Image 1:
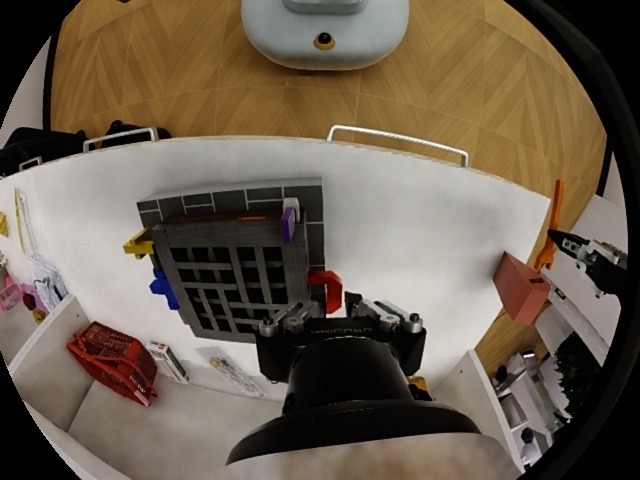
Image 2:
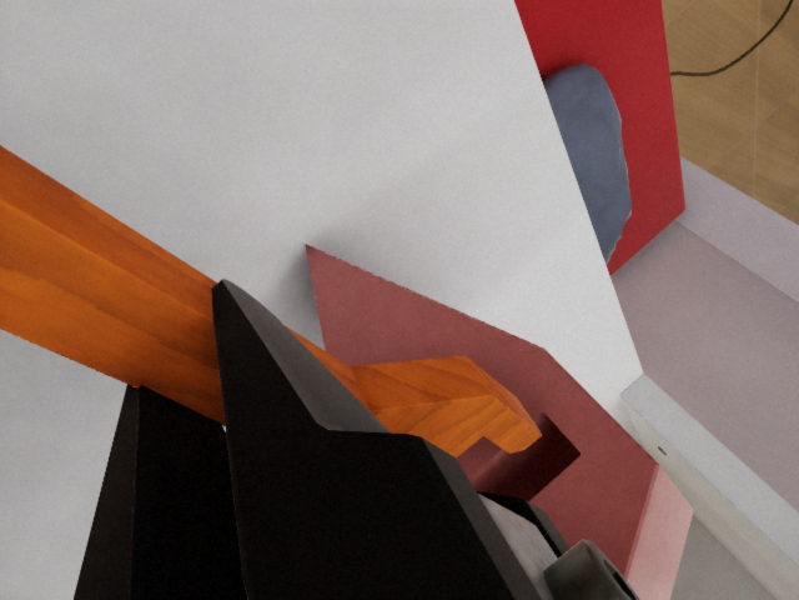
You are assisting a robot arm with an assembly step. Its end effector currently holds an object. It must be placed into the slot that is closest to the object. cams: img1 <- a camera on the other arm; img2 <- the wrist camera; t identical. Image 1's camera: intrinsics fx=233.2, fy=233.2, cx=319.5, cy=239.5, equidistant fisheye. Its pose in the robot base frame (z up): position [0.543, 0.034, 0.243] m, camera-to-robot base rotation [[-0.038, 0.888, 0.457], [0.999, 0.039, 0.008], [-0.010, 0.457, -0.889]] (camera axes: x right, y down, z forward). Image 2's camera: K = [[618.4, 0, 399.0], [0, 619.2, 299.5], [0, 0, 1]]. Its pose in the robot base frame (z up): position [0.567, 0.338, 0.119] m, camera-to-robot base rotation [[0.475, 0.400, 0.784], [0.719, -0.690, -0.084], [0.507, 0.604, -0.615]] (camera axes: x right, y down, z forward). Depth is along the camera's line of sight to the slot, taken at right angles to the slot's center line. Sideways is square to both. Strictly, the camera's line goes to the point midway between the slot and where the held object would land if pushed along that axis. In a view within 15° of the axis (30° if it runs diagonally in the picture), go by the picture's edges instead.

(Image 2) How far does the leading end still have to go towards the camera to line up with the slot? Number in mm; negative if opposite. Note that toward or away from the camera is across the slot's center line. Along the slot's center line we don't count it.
-0.2
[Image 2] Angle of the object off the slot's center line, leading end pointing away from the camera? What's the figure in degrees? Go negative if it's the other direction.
-9
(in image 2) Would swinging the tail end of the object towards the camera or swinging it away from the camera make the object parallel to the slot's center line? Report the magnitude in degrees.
Towards, 9°
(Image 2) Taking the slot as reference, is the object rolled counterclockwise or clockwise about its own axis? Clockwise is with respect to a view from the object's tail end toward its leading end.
Clockwise
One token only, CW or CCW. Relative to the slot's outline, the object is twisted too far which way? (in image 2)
CW
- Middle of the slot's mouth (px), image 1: (536, 280)
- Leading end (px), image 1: (542, 269)
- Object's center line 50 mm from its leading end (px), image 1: (552, 231)
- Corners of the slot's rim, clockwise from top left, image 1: (527, 279), (540, 277), (545, 282), (532, 283)
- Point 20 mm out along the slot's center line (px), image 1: (542, 267)
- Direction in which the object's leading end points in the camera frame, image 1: [-0.01, 0.95, 0.32]
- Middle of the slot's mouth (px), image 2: (492, 495)
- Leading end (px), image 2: (451, 478)
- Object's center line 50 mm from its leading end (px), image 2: (191, 340)
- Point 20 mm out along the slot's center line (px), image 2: (444, 474)
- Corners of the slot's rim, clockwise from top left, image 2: (409, 532), (543, 411), (581, 454), (439, 581)
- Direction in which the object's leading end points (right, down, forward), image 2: [0.57, 0.47, 0.68]
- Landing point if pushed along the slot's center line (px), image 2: (492, 496)
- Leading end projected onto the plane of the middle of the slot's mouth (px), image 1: (536, 280)
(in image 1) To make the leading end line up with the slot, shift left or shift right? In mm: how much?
Left, 0.2 mm
